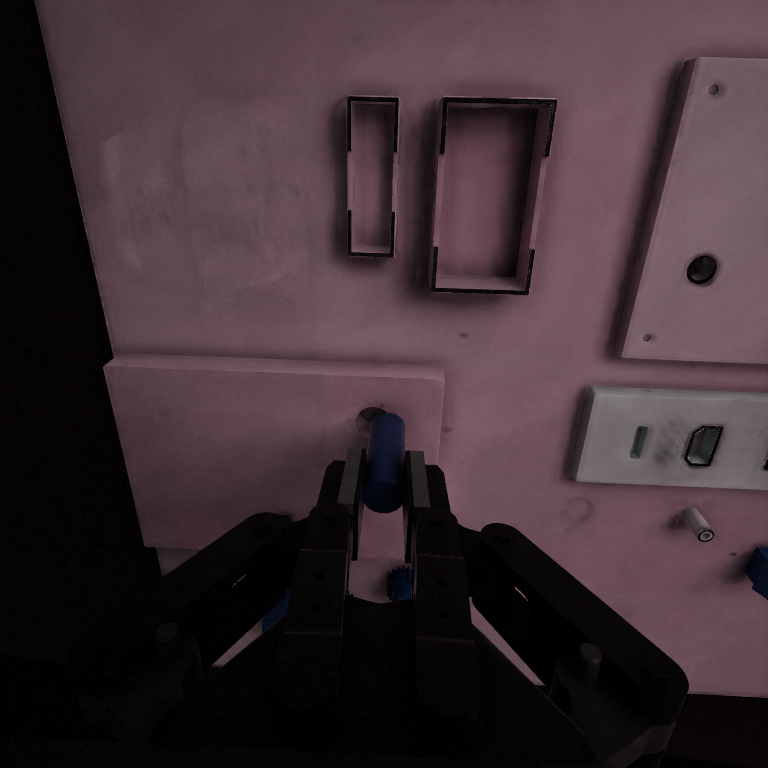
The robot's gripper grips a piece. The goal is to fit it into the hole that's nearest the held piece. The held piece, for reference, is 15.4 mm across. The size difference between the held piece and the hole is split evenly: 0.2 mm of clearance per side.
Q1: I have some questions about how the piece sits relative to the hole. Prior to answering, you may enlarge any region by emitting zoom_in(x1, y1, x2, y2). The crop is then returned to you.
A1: zoom_in(320, 370, 470, 520)
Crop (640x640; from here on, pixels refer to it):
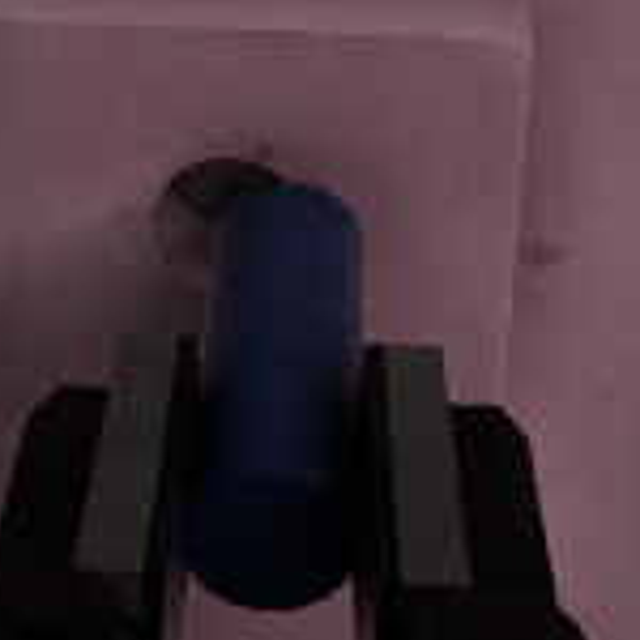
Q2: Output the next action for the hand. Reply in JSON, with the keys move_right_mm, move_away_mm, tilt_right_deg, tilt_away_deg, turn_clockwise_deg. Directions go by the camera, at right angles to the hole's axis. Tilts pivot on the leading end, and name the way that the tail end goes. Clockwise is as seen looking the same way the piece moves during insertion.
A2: {"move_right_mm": -6.6, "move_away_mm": 1.8, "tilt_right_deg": 0, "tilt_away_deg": 0, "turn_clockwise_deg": 0}
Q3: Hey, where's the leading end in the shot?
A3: (290, 244)
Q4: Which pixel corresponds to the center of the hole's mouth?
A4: (227, 227)
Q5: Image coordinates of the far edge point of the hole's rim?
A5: (221, 292)
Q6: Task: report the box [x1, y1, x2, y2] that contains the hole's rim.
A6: [152, 160, 304, 292]
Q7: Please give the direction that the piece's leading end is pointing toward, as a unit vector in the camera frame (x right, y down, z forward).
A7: [0.04, -0.43, 0.90]
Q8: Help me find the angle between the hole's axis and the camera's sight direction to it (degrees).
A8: 30
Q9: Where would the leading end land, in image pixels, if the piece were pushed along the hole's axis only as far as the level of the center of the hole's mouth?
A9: (292, 218)
